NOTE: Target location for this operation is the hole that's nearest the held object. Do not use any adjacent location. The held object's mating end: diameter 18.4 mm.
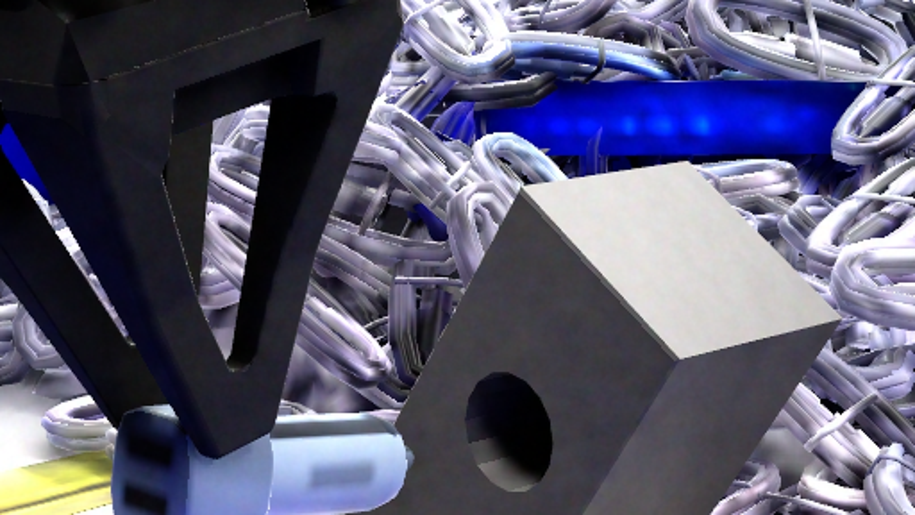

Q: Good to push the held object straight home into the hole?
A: Not yet. Swing the held object's rear end 8 deg toward the bottom of the picture and 2 deg away from the viewer, pivoting on its leading end. Then slide it straight in.

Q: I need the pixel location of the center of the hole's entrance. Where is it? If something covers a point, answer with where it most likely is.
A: (508, 432)

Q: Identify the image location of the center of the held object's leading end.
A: (410, 457)

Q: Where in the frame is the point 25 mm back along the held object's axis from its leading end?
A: (309, 465)

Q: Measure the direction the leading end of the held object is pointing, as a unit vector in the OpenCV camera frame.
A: [0.72, 0.01, 0.70]

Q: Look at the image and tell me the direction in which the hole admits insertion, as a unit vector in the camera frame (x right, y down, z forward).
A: [0.72, -0.13, 0.69]

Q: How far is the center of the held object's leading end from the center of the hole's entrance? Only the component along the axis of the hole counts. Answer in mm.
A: 26 mm

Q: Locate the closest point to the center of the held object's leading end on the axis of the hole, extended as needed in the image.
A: (412, 457)

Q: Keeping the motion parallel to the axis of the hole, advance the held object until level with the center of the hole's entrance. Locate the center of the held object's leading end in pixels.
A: (506, 432)
